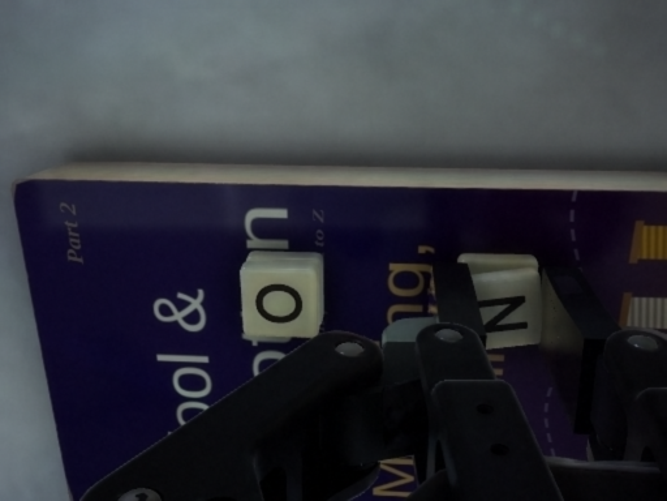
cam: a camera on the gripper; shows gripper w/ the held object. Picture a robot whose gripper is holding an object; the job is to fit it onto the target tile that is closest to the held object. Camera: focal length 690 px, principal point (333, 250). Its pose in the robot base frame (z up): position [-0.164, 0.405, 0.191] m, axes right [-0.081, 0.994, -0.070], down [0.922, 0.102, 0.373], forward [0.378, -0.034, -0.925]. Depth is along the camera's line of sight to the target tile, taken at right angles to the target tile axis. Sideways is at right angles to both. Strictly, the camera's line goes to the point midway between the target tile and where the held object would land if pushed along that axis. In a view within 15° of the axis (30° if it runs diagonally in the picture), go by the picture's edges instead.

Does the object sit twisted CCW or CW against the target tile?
It sits twisted 10° CCW.
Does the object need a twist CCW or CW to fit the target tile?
It needs a 10° twist CW.
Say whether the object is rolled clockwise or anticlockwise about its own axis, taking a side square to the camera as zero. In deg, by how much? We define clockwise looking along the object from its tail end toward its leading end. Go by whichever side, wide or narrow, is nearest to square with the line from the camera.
10° clockwise
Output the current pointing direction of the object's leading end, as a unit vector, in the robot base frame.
[-0.01, 0.01, -1.00]
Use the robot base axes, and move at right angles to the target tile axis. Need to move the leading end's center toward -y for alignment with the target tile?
yes
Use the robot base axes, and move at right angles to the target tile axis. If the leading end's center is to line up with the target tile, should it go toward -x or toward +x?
-x
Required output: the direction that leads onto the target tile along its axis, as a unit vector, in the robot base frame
[0.00, 0.00, -1.00]
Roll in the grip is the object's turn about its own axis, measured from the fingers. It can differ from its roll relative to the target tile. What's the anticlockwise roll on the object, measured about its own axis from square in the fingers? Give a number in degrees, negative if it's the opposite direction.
10
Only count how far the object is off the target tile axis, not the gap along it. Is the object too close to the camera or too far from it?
Too far
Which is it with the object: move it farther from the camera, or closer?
Move it closer to the camera, 2 mm.
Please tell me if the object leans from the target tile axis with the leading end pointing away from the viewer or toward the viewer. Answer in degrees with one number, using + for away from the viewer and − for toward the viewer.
0
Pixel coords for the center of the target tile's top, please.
(496, 296)
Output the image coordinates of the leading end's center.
(500, 306)
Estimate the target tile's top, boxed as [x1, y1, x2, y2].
[454, 259, 540, 331]
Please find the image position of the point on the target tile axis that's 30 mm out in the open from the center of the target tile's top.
(517, 359)
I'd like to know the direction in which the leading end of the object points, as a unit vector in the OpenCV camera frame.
[0.09, -0.38, 0.92]
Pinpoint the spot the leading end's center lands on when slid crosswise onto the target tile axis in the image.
(497, 297)
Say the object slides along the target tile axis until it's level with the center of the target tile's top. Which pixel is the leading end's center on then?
(499, 304)
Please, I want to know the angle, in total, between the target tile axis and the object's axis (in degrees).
1
